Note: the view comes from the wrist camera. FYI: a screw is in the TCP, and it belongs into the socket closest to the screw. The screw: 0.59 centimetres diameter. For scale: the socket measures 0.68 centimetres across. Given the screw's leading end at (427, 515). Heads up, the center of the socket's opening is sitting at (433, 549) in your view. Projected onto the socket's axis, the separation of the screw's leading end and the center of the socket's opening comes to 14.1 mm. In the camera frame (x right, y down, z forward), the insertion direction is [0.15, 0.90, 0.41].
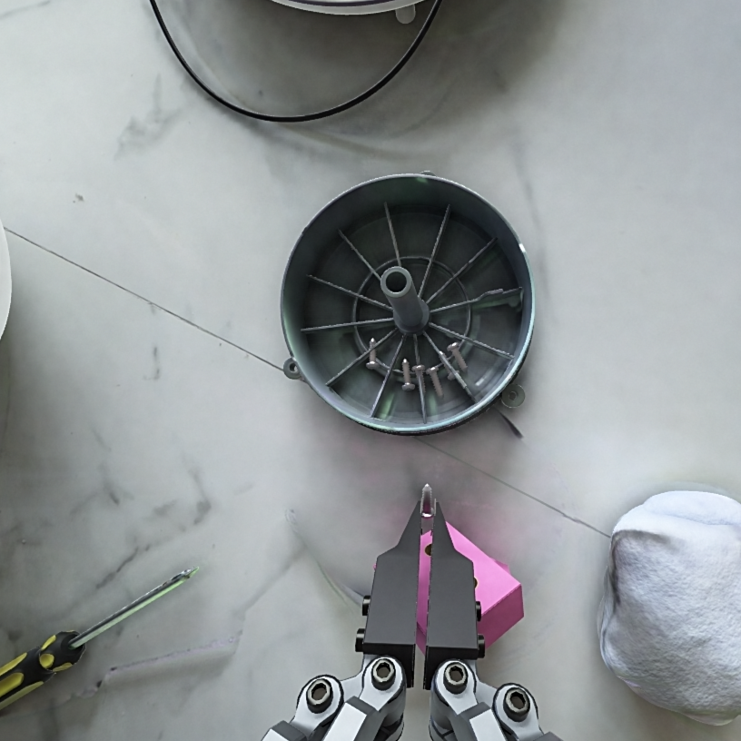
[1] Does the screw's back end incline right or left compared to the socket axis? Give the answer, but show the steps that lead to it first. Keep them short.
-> Leading end at (427, 515)
10 mm back along its center line: (427, 495)
If it were straight, that would be at (423, 495)
The difference has a component of 4.0 px right
At about 2.61 px/mm, that's 4.0 / 2.61 = 1.5 mm
Its back end leans asin(1.5 / 10) = 9° that way, so its leading end points left
So: Right
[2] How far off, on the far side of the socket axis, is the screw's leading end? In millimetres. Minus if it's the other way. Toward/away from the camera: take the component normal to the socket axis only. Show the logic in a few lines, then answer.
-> Leading end at (427, 515), socket at (433, 549)
Gap along the axis ≈ 14.1 mm
Pushed straight in, it lands at (432, 543)
Its miss has a component of 6.1 px away from the camera
Scale that way ≈ 1.78 px/mm
Offset = 6.1 / 1.78 = 3.4 mm
So: 3.4
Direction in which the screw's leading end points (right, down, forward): [-0.01, 0.90, 0.44]
